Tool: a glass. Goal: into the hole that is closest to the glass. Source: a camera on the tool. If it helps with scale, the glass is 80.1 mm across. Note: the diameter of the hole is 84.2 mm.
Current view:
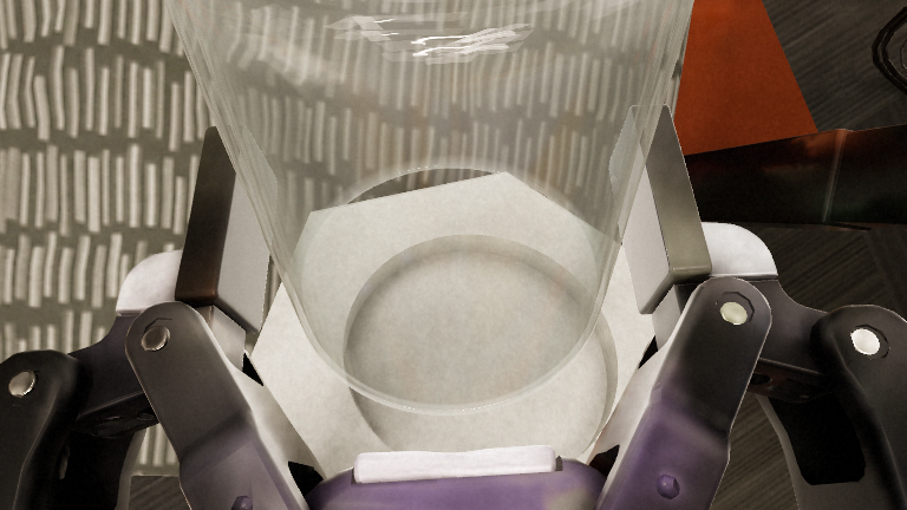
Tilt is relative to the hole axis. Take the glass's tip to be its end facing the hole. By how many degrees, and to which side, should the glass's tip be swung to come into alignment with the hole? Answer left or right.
8 degrees, left
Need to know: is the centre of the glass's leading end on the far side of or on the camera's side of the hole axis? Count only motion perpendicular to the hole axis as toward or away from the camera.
Far side
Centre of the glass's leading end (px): x=449, y=270
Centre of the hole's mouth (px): x=482, y=342
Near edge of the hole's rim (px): x=450, y=482
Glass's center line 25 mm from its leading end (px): x=445, y=207
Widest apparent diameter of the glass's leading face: 305 px
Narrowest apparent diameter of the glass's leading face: 250 px
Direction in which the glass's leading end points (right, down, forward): [0.02, 0.60, 0.80]
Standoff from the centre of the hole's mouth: 30 mm
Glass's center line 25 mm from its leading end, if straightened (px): x=460, y=209
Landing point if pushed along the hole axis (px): x=438, y=325
